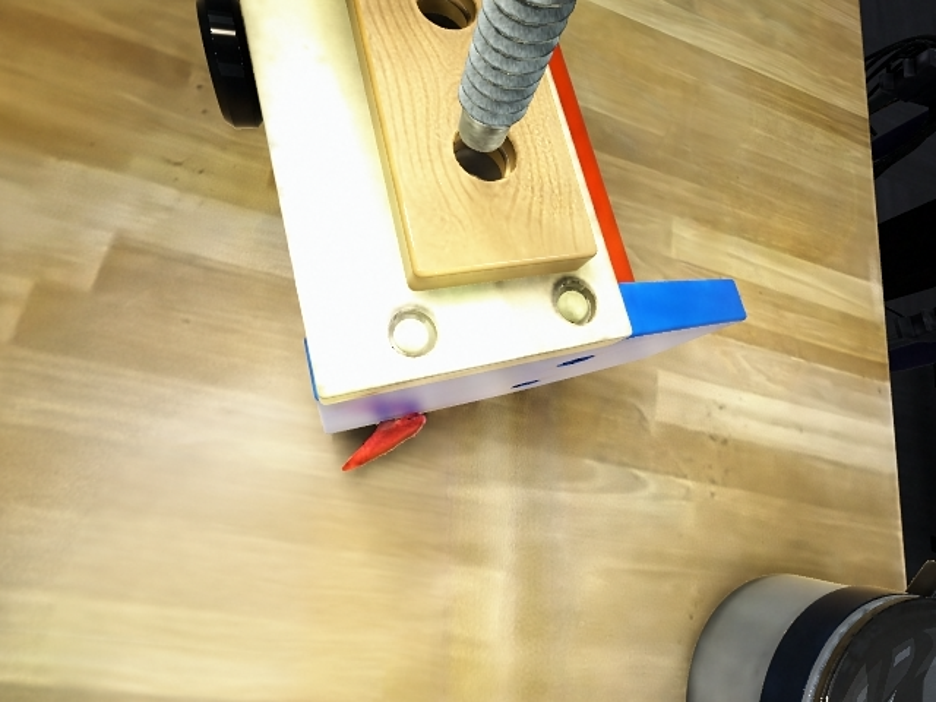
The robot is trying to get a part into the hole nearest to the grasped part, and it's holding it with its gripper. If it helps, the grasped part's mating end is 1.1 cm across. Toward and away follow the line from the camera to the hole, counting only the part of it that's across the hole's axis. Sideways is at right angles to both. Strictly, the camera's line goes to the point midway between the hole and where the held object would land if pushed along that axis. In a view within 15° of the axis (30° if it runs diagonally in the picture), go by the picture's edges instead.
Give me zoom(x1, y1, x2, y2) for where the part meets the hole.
zoom(280, 0, 650, 370)
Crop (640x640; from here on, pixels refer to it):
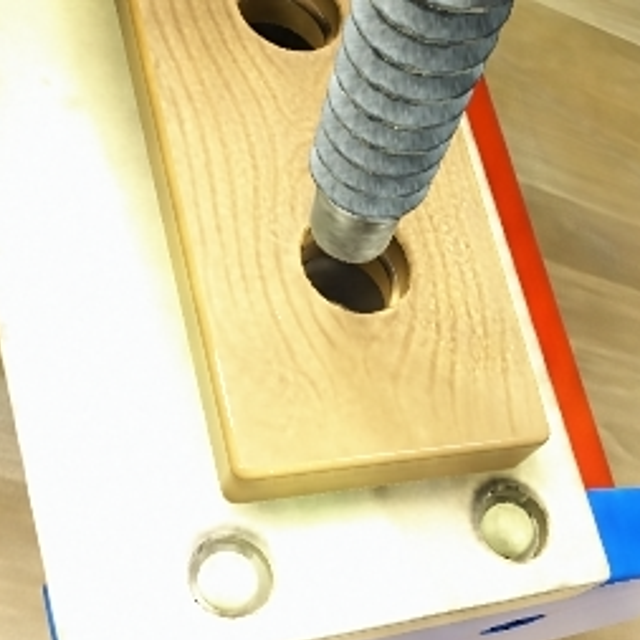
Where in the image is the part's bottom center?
x=348, y=231
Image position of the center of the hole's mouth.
x=356, y=260
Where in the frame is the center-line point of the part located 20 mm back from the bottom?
x=412, y=50
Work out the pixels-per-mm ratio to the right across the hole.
8.5
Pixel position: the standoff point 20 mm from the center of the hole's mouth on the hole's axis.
x=418, y=130
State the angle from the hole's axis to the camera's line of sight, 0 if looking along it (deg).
40°
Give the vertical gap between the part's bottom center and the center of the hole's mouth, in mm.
12.4 mm
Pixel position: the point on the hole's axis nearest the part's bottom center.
x=391, y=186
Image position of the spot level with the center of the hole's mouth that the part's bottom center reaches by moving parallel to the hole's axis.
x=317, y=302
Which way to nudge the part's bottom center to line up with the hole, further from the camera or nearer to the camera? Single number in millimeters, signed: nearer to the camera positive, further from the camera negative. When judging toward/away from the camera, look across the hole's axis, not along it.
-7.7
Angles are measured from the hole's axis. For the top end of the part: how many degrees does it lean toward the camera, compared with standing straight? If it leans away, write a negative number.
-2°
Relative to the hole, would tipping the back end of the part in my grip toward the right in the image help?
Yes
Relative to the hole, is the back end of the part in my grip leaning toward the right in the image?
No
